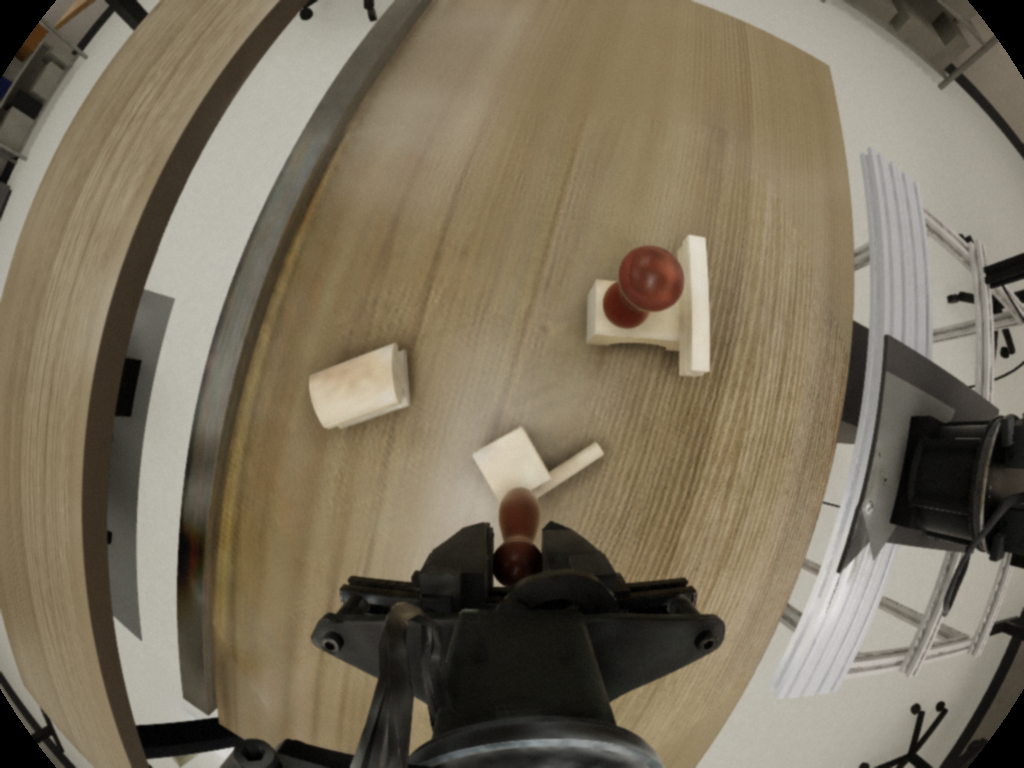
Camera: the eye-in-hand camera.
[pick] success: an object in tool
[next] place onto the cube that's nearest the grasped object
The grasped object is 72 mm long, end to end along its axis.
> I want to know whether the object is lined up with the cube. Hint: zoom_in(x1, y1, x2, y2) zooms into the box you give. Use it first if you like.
zoom_in(450, 370, 690, 610)
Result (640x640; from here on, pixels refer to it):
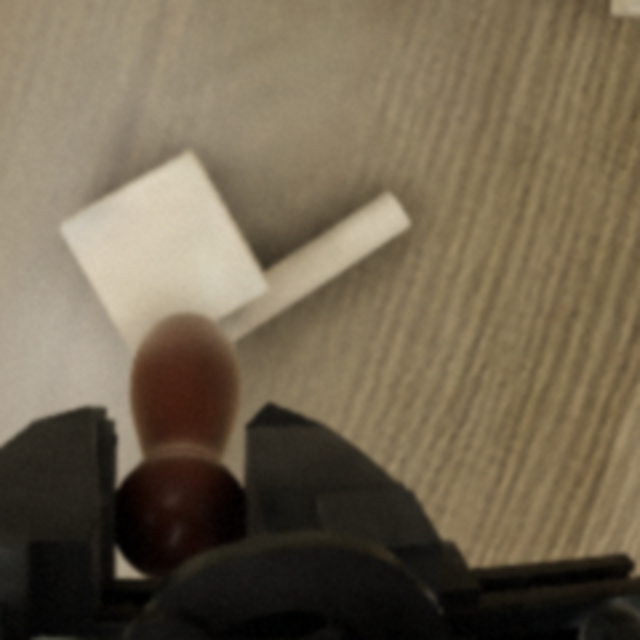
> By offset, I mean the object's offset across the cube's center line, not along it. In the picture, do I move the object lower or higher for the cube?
Move it higher in the picture.
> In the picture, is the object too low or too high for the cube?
It's too low in the picture.
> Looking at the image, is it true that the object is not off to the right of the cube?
No
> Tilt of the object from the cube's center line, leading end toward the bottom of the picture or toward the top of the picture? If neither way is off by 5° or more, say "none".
Up
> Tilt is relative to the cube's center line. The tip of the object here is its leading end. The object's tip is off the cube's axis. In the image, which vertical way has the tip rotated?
Up
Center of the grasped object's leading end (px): [186, 355]
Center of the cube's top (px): [164, 259]
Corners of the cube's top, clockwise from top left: [56, 227], [192, 151], [272, 290], [137, 365]
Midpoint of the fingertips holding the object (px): [179, 482]
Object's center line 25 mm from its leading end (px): [184, 407]
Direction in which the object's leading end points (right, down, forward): [0.03, -0.06, 1.00]
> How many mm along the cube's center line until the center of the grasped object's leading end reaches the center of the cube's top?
Can't tell exactly when looking along the axis: roughly 0 to 17 mm. A side view would help.
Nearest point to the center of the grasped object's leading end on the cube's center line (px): [164, 262]
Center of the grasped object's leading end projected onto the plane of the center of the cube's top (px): [186, 351]
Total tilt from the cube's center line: 8°
